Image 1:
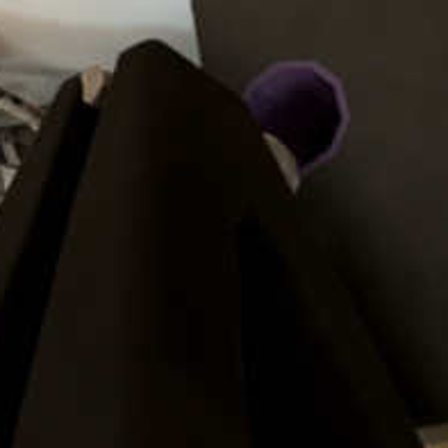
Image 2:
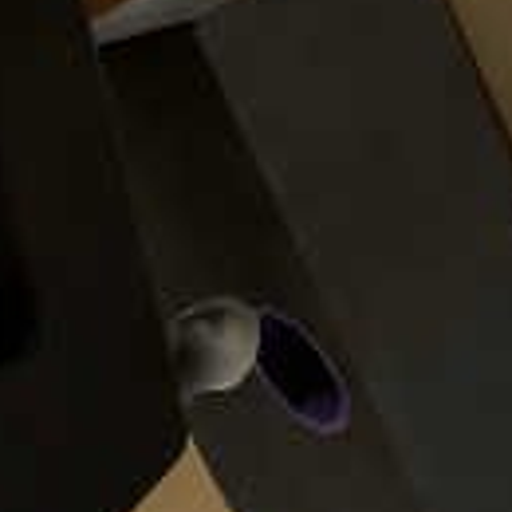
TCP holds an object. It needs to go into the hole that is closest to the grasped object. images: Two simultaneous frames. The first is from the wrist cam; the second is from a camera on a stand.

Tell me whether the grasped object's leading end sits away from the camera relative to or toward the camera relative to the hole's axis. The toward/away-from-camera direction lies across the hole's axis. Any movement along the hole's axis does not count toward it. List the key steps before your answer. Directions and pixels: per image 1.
Image 1: leading end at (282,180), hole at (290,117)
Image 2: leading end at (239,315), hole at (294,370)
Let g be the gap along the axis, d the offset away from image 1's camera, and s the offset downward in image 1
s ≈ 5.7 mm
In image 1 it looks -2.4 mm out along the axis: 0.48 g + 0.87 d - 0.05 s = -2.4
In image 2 it looks 0.8 mm out along the axis: 0.9 g - 0.17 d - 0.39 s = 0.8
Solving: g = 2.6 mm, d = -3.9 mm
Answer: Toward

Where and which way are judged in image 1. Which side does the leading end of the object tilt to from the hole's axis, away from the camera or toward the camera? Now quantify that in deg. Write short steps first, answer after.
If it were straight, the object would be seen about 28° from end-on
It's seen about 40° from end-on
Its rear end leans 40 - 28 = 12° away from the camera, so its leading end points toward the camera
Answer: 12° toward

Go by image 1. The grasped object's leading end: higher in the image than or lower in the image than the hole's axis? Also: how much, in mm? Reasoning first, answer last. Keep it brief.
Leading end at (282,180), hole at (290,117)
Gap along the axis ≈ 2.7 mm
Pushed straight in, it lands at (294,186)
Its miss has a component of 58.4 px down in the image
Scale that way ≈ 10.22 px/mm
Offset = 58.4 / 10.22 = 5.7 mm
Answer: 5.7 mm lower
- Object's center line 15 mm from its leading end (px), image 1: (179,130)
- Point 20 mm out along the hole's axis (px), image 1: (192,56)
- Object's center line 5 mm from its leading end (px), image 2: (200,357)
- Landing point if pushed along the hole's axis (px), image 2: (265,297)

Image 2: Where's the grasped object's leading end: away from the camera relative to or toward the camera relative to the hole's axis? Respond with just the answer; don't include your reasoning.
Toward

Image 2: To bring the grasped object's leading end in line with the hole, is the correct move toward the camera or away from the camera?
Away
